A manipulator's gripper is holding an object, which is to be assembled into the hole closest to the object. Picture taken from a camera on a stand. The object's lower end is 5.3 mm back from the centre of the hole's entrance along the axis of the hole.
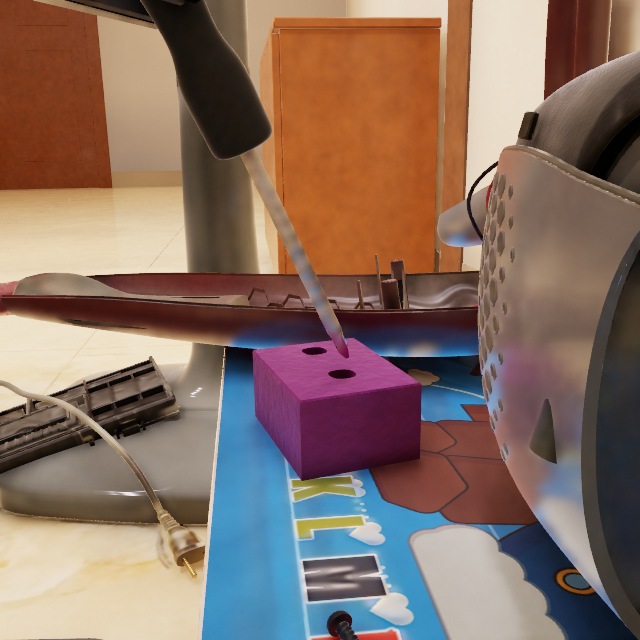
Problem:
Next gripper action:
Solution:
Swing the object's tail end 22.8° right and 11.2° away from the camera, pivoting on its leading end. Move the object 1.8 mm left. Then push it straight in.
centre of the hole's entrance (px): (342, 374)
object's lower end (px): (347, 357)
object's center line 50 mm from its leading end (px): (281, 220)
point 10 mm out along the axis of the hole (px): (341, 344)
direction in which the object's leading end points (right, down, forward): [0.41, 0.82, 0.39]
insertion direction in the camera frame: [0.02, 0.97, 0.26]
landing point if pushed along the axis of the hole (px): (347, 373)
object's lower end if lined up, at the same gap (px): (342, 358)
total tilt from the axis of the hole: 25.3°
